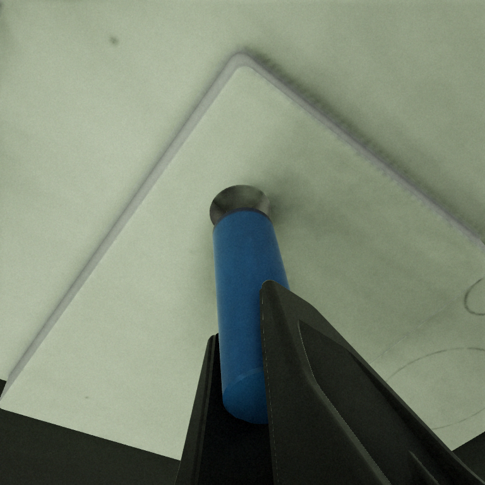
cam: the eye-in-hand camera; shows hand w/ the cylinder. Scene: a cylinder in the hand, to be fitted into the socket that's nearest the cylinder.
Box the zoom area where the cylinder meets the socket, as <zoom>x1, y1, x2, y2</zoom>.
<zoom>100, 150, 350, 400</zoom>
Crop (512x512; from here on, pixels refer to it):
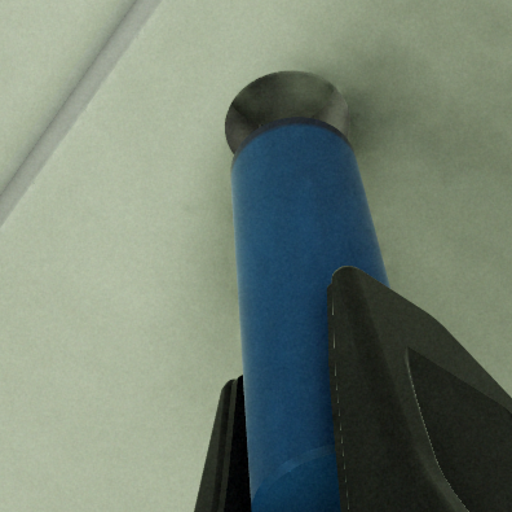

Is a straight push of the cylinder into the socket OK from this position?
Yes. It's lined up and straight, so guide it straight in.

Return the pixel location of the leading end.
[293, 169]

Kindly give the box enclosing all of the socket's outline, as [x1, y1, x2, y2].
[226, 72, 349, 177]

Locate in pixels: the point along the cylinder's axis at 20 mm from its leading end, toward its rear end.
[311, 272]

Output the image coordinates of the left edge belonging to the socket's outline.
[226, 137]

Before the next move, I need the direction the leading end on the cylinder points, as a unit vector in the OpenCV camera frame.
[-0.10, -0.58, 0.81]

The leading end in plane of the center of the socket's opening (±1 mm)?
No

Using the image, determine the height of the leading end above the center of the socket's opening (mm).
9

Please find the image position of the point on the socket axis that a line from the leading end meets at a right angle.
[294, 165]

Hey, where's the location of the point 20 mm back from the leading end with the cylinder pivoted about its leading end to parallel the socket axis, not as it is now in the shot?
[310, 273]

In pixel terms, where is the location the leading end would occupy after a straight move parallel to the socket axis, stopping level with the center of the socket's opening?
[287, 130]

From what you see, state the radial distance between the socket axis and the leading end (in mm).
1
